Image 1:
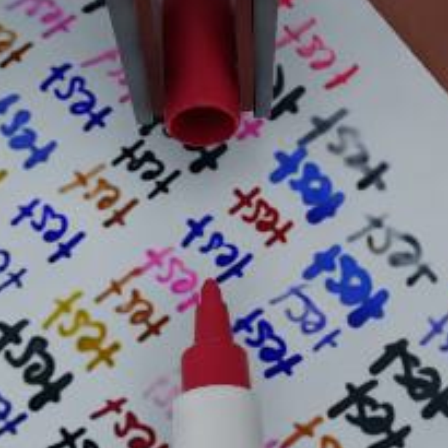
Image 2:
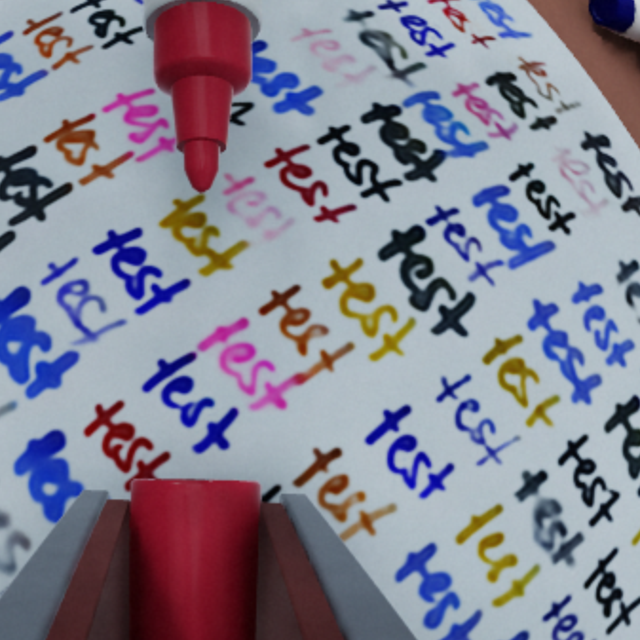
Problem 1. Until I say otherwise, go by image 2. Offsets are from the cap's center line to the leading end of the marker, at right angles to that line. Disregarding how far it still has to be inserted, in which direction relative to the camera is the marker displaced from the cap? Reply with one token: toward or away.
toward
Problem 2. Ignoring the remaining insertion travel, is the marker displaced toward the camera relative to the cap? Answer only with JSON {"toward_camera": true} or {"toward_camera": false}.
{"toward_camera": true}
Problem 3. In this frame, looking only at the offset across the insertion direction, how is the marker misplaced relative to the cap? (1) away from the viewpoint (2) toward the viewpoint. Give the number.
2
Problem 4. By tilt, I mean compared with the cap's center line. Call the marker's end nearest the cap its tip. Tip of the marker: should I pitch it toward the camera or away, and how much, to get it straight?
Toward, 8°
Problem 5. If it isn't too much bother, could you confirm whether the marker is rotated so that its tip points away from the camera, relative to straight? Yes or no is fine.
Yes
